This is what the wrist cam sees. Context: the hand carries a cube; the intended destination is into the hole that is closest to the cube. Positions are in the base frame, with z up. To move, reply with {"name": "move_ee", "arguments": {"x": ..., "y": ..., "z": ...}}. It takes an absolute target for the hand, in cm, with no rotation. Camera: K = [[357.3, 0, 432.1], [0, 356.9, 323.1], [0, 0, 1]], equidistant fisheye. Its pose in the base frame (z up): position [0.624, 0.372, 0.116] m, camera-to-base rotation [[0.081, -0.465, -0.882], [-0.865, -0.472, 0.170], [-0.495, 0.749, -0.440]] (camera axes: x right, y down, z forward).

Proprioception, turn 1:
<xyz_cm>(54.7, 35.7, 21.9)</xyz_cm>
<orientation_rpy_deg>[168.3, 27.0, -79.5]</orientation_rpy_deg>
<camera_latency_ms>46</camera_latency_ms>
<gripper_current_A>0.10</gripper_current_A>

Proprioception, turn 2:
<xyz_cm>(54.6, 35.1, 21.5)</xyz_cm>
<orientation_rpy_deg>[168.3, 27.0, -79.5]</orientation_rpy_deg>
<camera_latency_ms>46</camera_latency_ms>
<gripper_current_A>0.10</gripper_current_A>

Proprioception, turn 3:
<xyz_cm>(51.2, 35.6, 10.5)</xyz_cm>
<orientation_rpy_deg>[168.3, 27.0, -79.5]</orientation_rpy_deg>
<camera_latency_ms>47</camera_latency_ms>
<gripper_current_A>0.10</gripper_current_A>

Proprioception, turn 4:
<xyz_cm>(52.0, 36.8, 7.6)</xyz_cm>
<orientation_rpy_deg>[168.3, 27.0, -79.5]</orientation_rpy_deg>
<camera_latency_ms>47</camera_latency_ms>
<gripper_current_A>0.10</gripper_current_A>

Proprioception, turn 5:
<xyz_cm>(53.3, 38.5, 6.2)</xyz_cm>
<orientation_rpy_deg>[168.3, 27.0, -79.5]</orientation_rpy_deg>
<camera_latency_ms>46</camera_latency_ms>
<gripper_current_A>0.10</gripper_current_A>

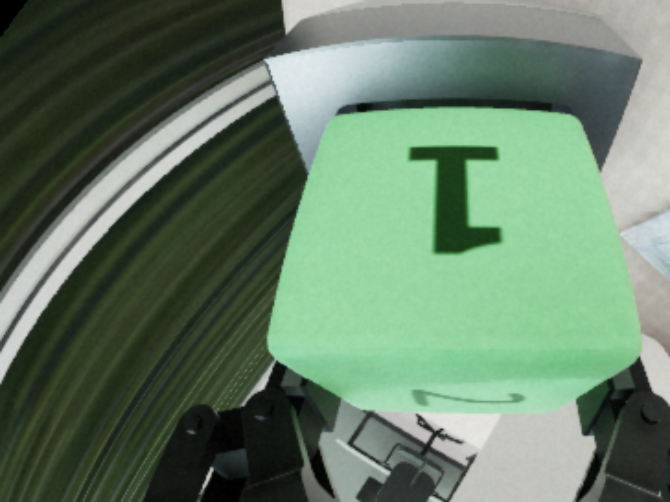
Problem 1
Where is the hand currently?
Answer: (53.3, 38.5, 6.2)
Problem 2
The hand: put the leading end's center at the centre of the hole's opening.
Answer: {"name": "move_ee", "arguments": {"x": 53.0, "y": 38.7, "z": 5.7}}
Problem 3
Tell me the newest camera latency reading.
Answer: 46 ms
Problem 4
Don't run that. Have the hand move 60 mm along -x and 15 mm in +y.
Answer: {"name": "move_ee", "arguments": {"x": 47.3, "y": 40.0, "z": 6.2}}
